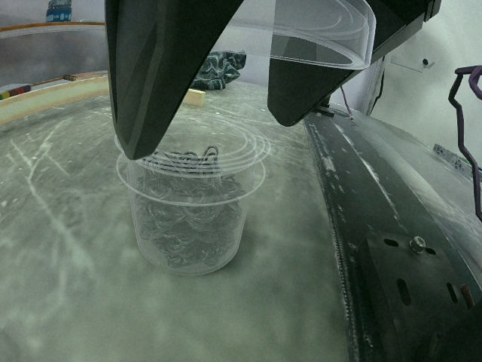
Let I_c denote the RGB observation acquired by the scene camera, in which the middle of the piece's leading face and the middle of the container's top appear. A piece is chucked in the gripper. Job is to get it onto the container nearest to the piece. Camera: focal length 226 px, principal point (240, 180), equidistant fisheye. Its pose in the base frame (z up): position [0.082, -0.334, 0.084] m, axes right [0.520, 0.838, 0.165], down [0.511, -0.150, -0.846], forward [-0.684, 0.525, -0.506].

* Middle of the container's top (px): (193, 131)
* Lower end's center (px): (255, 47)
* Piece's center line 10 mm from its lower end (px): (259, 12)
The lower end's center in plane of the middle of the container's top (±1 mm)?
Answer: No
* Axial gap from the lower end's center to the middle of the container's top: 32.9 mm
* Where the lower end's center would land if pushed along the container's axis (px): (235, 156)
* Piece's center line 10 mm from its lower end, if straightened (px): (261, 12)
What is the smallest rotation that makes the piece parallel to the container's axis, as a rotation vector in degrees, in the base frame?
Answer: [0, 4, 0]
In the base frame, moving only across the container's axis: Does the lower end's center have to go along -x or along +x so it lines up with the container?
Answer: -x
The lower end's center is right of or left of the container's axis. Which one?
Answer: Right
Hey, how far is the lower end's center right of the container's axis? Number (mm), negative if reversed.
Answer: 15.1
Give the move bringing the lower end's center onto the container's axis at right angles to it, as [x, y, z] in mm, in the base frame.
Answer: [-23.6, -4.6, 0.0]
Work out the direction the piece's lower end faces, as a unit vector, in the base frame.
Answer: [0.07, 0.00, -1.00]
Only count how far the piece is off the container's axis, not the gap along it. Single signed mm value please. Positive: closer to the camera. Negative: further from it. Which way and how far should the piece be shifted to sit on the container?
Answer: -18.7
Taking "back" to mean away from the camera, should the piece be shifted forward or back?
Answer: back
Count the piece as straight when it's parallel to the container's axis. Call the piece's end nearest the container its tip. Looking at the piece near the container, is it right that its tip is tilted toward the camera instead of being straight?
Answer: Yes
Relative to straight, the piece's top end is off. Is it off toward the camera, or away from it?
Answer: away
